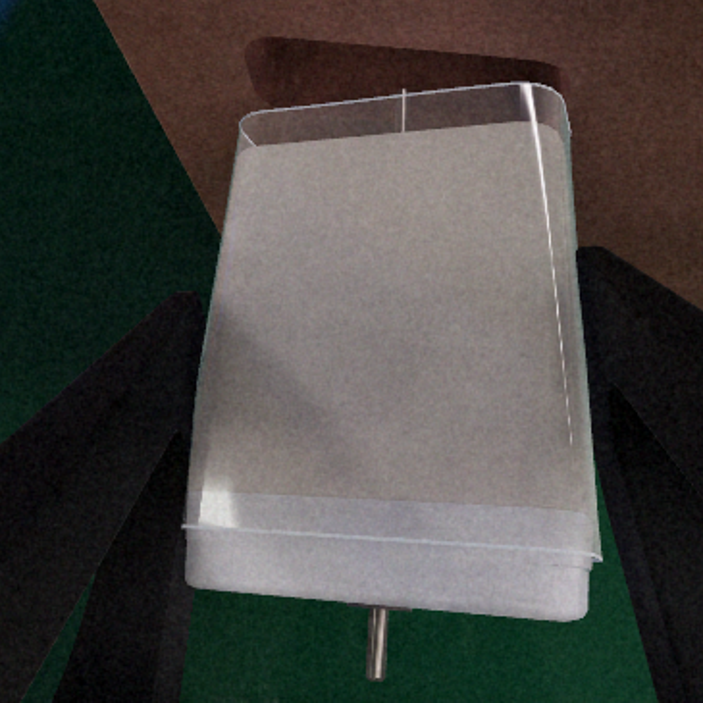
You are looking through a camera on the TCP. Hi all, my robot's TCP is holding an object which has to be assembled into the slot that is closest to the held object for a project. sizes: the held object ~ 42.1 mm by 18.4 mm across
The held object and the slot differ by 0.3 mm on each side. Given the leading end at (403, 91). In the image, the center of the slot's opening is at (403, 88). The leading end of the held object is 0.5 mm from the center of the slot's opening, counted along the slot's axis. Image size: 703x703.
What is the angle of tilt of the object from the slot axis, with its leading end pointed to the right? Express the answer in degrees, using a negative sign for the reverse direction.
-4
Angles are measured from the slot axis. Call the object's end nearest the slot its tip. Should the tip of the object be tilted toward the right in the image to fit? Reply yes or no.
yes
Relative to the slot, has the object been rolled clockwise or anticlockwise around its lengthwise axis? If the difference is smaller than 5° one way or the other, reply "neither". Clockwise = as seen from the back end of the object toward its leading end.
Anticlockwise
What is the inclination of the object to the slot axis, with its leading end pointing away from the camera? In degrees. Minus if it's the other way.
0
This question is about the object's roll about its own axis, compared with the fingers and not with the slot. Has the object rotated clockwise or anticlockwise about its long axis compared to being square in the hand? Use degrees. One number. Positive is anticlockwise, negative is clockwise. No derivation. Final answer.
16
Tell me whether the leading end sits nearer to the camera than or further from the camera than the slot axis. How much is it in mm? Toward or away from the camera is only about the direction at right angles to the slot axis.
Nearer, 0.1 mm
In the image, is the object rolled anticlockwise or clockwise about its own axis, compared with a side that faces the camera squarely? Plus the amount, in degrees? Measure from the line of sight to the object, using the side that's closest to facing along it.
Anticlockwise, 18°
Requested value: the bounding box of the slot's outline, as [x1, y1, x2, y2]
[244, 37, 570, 134]
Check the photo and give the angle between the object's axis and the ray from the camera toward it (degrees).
59°
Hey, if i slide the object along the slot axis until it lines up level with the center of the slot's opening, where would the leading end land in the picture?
(404, 88)
